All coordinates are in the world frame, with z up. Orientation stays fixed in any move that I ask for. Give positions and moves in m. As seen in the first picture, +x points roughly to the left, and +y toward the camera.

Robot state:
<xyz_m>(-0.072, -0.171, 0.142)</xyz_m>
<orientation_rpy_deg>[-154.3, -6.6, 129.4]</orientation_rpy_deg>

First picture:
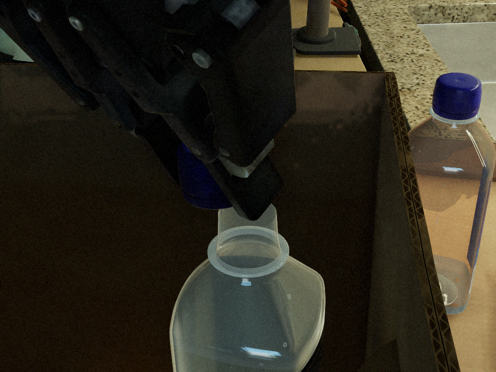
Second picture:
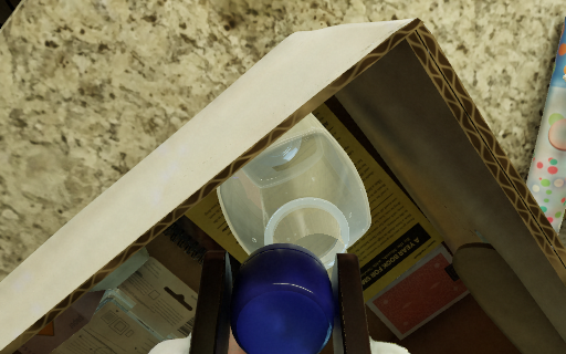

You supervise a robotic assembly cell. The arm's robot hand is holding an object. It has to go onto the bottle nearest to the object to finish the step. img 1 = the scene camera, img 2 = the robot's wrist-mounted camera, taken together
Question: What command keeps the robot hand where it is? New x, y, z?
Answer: (-0.072, -0.171, 0.142)
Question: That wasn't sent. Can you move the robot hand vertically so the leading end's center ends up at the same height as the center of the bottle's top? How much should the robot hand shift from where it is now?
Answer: (0.000, 0.000, -0.006)
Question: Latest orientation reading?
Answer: [-154.3, -6.6, 129.4]
